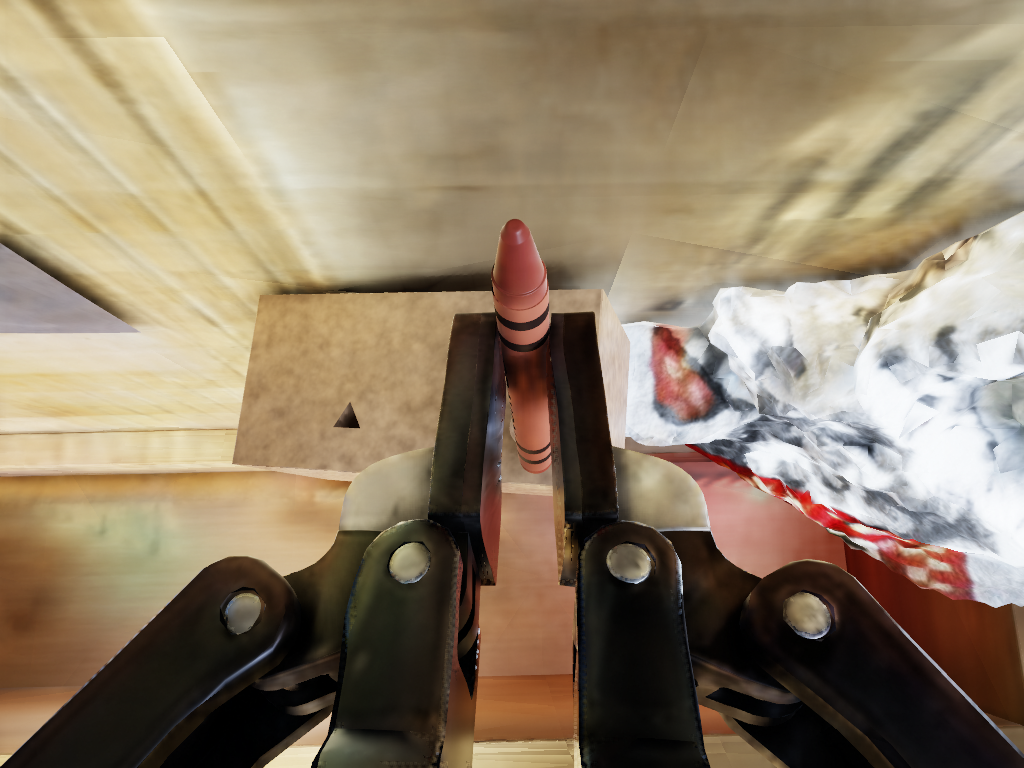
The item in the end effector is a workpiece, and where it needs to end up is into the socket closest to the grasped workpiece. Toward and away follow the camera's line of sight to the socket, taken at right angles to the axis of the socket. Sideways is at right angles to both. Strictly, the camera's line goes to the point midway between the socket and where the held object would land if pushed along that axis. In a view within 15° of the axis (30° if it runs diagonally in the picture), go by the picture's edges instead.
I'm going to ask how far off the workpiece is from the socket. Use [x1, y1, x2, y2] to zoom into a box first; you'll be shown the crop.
[440, 390, 620, 570]
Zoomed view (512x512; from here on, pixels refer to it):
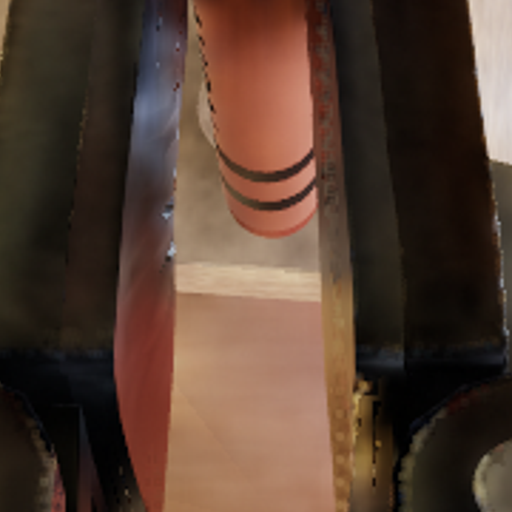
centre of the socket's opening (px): [250, 104]
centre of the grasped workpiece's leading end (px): [273, 196]
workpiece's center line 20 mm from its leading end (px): [264, 105]
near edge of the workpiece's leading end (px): [313, 218]
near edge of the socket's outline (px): [298, 128]
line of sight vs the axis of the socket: 18°
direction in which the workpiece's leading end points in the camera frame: [0.06, 0.43, 0.90]
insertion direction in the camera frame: [0.29, 0.21, 0.93]
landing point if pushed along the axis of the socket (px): [284, 201]
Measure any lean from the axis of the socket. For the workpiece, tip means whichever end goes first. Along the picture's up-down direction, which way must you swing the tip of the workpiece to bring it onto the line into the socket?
Upward
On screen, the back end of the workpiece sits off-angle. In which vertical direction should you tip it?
Down
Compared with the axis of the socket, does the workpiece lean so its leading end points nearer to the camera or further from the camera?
further
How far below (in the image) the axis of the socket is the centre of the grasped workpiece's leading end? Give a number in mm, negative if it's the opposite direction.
6
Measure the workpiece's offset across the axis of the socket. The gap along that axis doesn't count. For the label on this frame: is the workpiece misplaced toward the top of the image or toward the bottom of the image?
Bottom
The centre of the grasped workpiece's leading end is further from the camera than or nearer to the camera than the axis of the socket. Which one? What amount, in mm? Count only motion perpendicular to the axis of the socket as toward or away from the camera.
6 mm nearer
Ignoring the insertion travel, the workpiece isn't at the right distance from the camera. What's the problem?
It's too close to the camera.
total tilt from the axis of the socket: 18°
